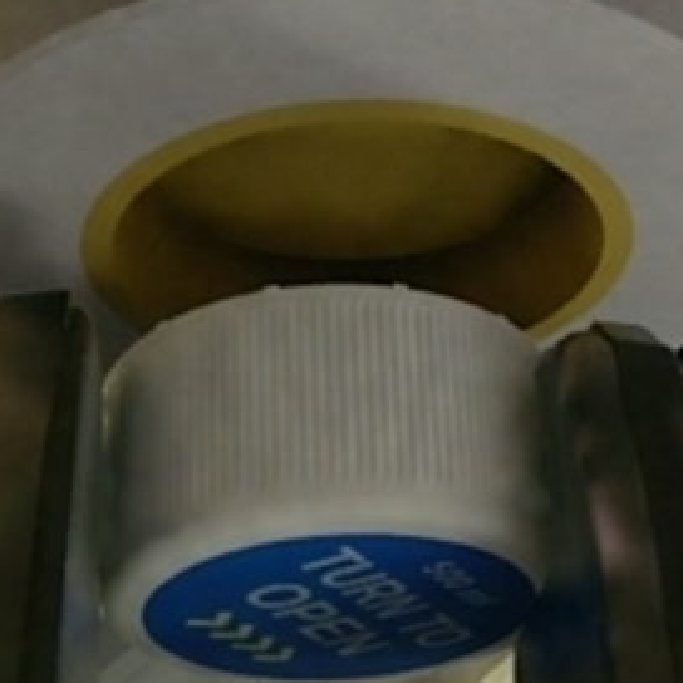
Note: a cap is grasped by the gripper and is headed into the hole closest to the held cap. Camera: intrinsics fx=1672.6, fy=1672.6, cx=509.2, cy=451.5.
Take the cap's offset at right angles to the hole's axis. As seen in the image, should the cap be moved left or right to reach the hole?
Right
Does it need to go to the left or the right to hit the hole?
right
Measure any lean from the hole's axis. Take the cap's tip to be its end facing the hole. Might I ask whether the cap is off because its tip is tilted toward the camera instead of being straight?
No
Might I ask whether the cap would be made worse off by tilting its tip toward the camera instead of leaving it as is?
No
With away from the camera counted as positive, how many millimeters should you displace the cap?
-8.5 mm
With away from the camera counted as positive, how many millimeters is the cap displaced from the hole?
8.5 mm
